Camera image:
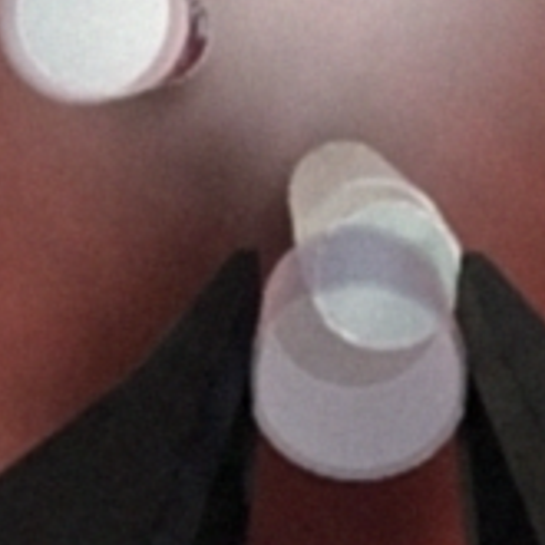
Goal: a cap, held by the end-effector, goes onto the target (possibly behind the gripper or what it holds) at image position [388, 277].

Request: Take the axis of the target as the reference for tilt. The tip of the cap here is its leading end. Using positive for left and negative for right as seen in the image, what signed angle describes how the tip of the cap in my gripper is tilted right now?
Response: -4°
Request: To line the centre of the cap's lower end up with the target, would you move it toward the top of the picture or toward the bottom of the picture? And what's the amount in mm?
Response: Up, 3 mm
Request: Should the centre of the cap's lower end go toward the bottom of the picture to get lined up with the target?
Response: No
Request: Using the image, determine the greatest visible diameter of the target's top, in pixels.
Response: 155 px
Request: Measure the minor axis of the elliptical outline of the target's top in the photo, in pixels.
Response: 147 px
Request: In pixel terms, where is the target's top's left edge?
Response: (310, 278)
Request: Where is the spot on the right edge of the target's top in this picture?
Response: (464, 275)
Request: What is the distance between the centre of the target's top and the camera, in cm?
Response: 14.3 cm
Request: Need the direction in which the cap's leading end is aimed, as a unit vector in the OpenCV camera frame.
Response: [0.02, -0.10, 1.00]
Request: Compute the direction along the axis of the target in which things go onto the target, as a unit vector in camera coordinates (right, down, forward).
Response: [-0.05, 0.00, 1.00]
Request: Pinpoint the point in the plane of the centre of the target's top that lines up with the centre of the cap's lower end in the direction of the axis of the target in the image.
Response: (350, 297)
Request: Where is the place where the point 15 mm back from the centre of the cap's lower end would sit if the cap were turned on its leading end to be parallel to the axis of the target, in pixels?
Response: (366, 342)
